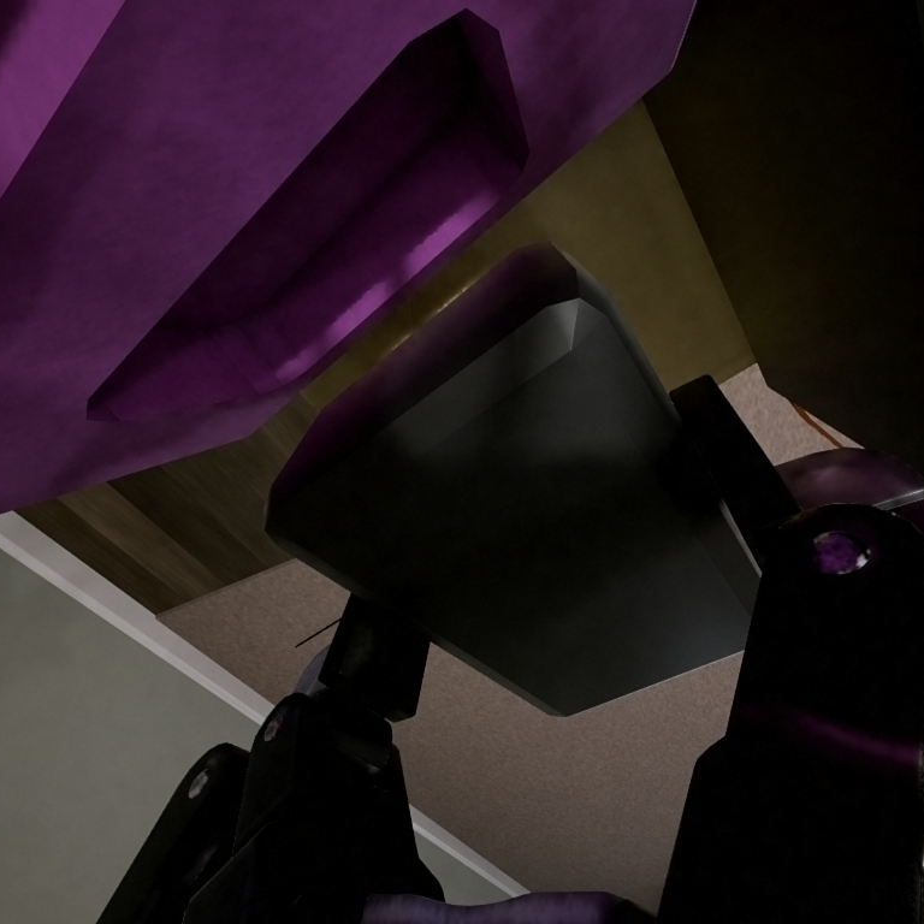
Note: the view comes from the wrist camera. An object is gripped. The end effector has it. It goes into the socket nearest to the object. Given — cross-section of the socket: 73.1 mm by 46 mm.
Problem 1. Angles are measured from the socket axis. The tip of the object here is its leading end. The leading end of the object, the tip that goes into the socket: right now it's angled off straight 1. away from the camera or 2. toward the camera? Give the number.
2

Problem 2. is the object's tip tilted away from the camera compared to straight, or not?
no

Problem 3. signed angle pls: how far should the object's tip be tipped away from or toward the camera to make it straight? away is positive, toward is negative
+20°

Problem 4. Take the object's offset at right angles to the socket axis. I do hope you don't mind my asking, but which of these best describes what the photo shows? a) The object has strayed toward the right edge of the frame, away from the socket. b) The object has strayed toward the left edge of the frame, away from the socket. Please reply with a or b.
a

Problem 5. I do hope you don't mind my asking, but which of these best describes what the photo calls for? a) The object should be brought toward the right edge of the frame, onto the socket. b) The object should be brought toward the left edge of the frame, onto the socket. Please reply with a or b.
b

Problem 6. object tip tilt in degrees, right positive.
-8

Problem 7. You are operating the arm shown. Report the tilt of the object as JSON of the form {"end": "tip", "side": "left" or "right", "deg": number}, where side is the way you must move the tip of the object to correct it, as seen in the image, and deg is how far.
{"end": "tip", "side": "right", "deg": 8}

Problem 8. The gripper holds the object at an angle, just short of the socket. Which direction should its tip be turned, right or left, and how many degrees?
Right, 8 degrees

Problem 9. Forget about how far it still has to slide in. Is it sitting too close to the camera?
No
